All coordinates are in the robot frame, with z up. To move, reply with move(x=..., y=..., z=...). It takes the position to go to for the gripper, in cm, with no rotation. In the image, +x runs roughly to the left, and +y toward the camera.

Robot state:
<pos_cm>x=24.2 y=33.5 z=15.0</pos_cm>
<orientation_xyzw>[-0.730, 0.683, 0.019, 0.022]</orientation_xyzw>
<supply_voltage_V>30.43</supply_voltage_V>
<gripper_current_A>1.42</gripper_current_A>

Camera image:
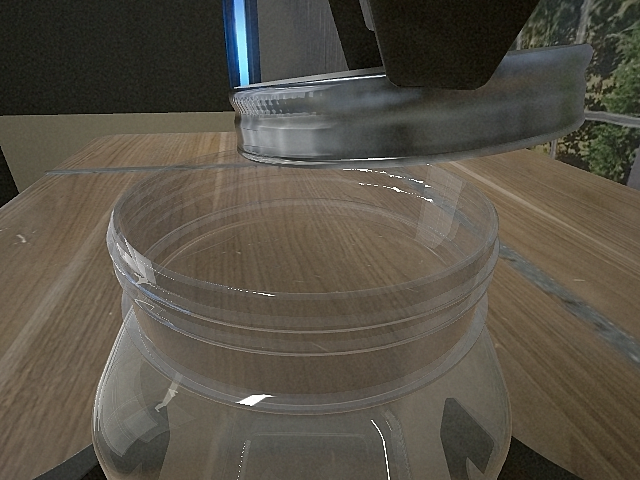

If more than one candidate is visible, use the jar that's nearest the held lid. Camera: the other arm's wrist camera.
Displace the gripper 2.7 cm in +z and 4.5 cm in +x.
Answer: move(x=28.7, y=33.5, z=17.7)

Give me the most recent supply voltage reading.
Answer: 30.43 V

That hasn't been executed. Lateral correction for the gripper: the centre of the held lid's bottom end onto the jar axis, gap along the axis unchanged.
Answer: move(x=26.2, y=36.4, z=15.0)
